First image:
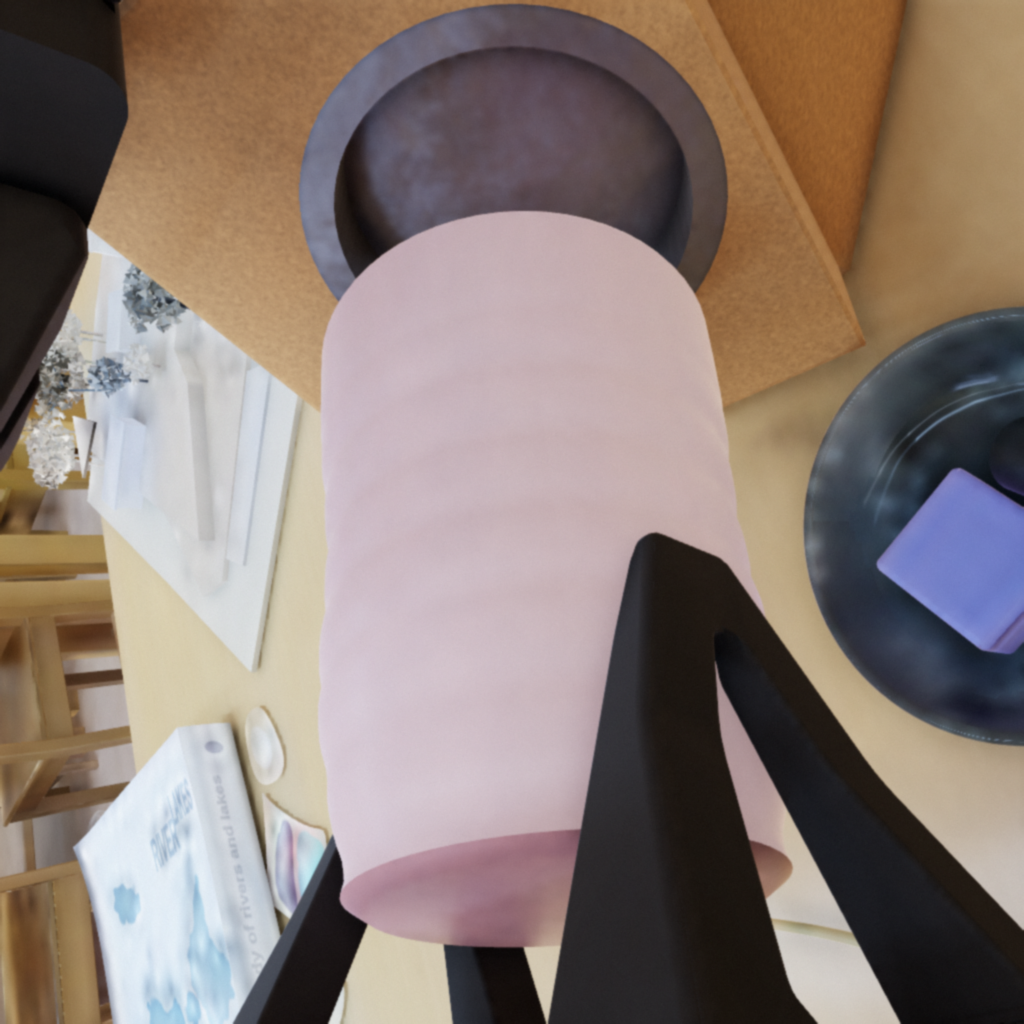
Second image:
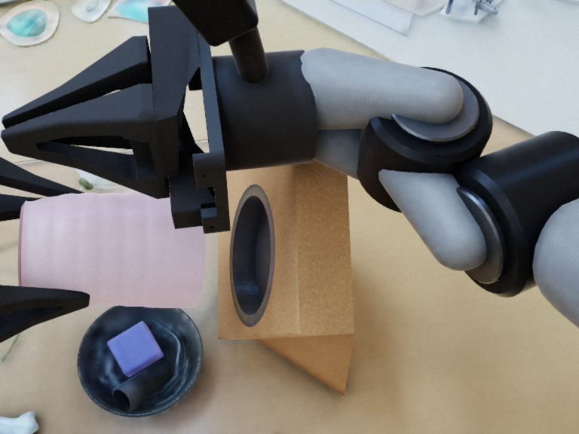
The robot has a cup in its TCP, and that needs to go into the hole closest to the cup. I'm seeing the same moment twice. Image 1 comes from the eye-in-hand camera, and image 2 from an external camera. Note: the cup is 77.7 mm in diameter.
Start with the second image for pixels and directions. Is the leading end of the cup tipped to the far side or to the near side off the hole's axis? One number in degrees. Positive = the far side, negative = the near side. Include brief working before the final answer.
If it were straight, the cup would be seen about 77° from end-on
It's seen about 79° from end-on
Its tail end leans 79 - 77 = 2° to the far side, so its leading end points to the near side
Answer: -2

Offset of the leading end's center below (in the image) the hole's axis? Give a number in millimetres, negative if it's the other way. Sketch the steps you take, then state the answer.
Leading end at (194,247), hole at (249,255)
Gap along the axis ≈ 35.5 mm
Pushed straight in, it lands at (246,249)
Its miss has a component of 5.5 px toward the top of the picture
Scale that way ≈ 1.51 px/mm
Offset = 5.5 / 1.51 = 3.6 mm
Answer: -3.6

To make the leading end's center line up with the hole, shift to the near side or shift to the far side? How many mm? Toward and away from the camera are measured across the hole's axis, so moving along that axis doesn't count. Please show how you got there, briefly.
The second image: leading end at (194,247), hole at (249,255)
The first image: leading end at (515,372), hole at (513,228)
Let g be the gap along the axis, d the offset away from the second image's camera, and s the offset downward in the second image
s ≈ -3.7 mm
In the second image it looks 36.4 mm out along the axis: 0.95 g + 0.32 d = 36.4
In the first image it looks 27.9 mm out along the axis: 0.57 g + 0.74 d - 0.37 s = 27.9
Solving: g = 35.4 mm, d = 8.6 mm
Answer: 8.6 mm to the near side

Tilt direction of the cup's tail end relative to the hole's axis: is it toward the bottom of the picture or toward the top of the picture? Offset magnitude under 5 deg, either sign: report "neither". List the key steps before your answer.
Leading end at (194,247)
50 mm back along its center line: (114,247)
If it were straight, that would be at (114,244)
The difference has a component of 2.9 px toward the bottom of the picture
At about 1.61 px/mm, that's 2.9 / 1.61 = 1.8 mm
Its tail end leans asin(1.8 / 50) = 2° that way, so its leading end points toward the top of the picture
Answer: neither

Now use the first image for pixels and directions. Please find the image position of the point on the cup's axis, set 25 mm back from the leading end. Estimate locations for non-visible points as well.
(522,466)

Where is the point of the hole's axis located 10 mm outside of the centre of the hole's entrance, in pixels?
(513,256)

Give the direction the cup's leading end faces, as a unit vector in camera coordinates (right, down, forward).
[-0.05, -0.81, 0.58]

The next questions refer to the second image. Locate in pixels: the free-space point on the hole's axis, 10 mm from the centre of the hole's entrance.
(235,254)

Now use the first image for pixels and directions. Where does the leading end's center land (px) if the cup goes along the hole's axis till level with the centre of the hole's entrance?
(516,264)
